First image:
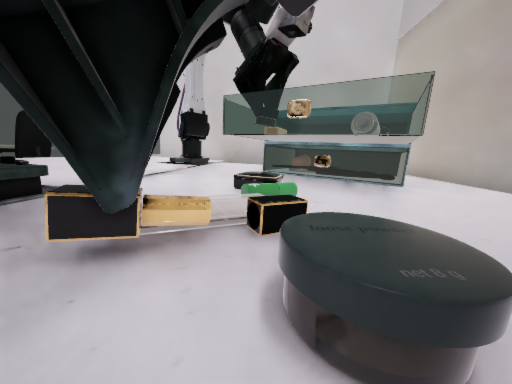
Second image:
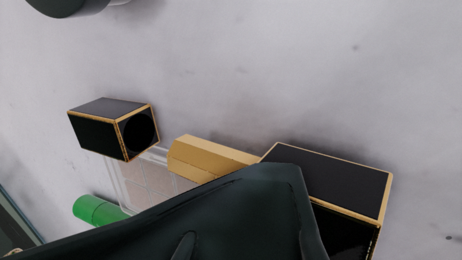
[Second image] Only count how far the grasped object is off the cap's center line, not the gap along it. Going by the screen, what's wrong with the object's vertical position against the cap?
It's low
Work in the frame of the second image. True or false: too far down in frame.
True
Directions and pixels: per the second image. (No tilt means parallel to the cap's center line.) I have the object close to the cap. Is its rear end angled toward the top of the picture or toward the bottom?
Bottom
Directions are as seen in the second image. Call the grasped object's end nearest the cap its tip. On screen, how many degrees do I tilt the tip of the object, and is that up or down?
5°, down
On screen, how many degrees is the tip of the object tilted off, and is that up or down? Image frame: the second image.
5°, up
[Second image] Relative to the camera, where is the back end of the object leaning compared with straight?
Toward the camera
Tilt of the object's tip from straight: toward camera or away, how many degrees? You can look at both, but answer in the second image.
Away, 2°
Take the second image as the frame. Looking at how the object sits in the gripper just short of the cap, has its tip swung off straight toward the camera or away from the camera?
Its tip has swung 2° away from the camera.
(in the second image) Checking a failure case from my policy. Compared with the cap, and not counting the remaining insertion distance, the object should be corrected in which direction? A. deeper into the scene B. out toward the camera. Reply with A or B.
A
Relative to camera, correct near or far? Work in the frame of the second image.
Far
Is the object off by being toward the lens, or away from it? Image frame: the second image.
Toward the lens, 4 mm.
